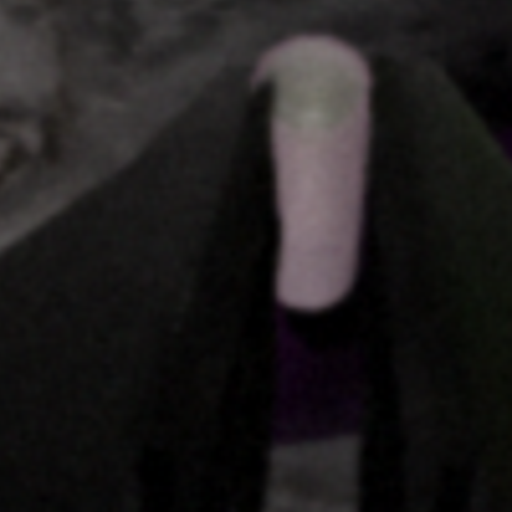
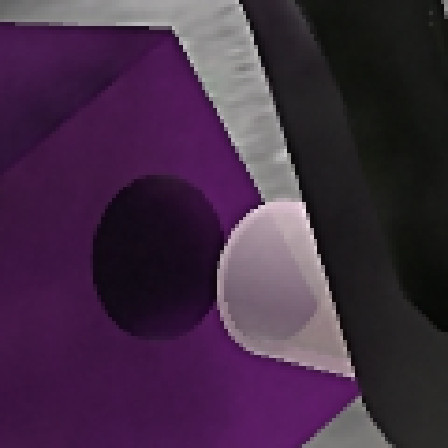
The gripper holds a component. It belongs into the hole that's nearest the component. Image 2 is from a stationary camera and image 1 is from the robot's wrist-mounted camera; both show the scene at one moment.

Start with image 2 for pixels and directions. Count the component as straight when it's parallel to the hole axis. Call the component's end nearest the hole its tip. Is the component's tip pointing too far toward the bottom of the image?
No
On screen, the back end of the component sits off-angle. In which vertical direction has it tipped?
Down
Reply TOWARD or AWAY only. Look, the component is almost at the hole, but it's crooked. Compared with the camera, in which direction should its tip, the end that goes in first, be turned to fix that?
AWAY
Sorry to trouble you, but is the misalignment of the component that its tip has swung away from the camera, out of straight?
No
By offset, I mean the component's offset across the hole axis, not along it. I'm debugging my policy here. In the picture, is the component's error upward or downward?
Downward
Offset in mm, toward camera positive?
-3 mm
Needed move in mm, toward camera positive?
3 mm
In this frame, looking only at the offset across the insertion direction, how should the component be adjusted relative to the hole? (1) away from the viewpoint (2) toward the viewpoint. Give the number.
2
